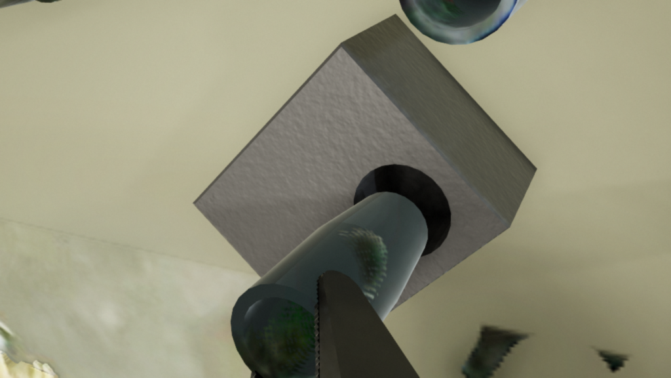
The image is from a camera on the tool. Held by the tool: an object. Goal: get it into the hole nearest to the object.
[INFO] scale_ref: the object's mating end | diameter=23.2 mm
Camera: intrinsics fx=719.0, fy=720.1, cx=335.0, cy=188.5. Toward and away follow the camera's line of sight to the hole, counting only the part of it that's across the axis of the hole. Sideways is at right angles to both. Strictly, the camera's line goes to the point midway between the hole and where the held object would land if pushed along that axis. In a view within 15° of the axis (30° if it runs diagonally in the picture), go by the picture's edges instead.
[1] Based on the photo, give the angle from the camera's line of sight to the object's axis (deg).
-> 33
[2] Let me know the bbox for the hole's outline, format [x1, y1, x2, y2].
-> [353, 164, 450, 258]
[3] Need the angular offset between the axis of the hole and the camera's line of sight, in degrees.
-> 31
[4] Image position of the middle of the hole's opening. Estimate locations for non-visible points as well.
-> (401, 212)
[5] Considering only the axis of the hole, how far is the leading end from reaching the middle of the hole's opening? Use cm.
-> 0.32 cm
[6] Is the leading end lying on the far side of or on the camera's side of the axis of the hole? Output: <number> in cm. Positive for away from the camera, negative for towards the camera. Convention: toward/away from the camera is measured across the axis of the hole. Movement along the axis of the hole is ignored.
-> 0.33
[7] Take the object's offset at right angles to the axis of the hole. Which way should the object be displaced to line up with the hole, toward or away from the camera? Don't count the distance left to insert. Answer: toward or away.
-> toward
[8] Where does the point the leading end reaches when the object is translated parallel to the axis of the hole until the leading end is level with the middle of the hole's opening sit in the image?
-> (395, 222)
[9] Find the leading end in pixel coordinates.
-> (390, 228)
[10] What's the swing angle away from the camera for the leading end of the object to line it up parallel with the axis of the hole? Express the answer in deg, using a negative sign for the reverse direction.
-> 0
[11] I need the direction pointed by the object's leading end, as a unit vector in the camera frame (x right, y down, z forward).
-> [0.43, -0.35, 0.83]
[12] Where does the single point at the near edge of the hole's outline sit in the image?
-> (429, 176)
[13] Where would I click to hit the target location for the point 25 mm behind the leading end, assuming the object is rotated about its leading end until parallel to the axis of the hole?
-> (351, 278)
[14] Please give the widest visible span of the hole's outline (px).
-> 103
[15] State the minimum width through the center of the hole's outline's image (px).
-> 88
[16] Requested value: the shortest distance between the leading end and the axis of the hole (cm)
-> 0.34
